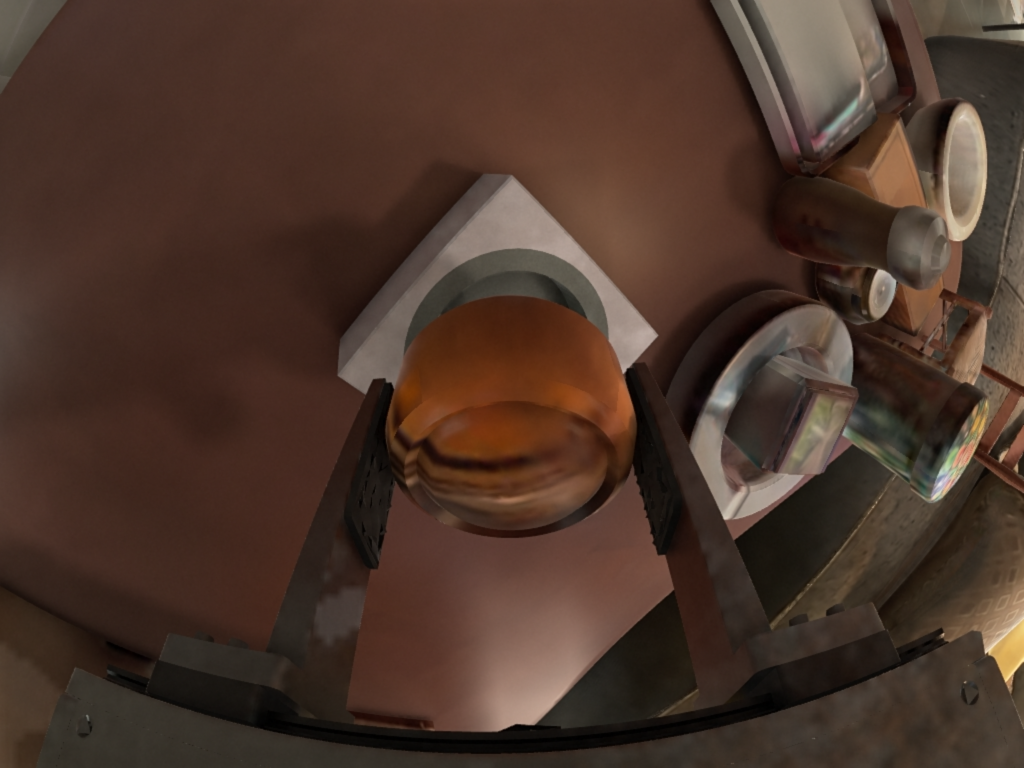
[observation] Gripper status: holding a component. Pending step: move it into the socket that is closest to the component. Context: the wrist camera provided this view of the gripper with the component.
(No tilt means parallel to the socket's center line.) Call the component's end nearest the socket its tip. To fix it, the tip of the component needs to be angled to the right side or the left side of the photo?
It needs to be angled to the left side.
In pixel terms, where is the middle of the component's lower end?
(510, 383)
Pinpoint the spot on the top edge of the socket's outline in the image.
(512, 270)
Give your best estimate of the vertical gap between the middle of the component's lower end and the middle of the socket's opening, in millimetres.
38
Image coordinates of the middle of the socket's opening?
(512, 356)
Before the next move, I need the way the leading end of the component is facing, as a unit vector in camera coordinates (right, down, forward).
[-0.02, -0.64, 0.77]
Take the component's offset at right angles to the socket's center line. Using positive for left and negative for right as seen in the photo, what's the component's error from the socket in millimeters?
+13 mm
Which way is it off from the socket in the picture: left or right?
Left
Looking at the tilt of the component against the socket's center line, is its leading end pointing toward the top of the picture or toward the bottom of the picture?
Up
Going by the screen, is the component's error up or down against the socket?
The error is up on the screen.
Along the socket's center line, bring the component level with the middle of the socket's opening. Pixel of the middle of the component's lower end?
(480, 341)
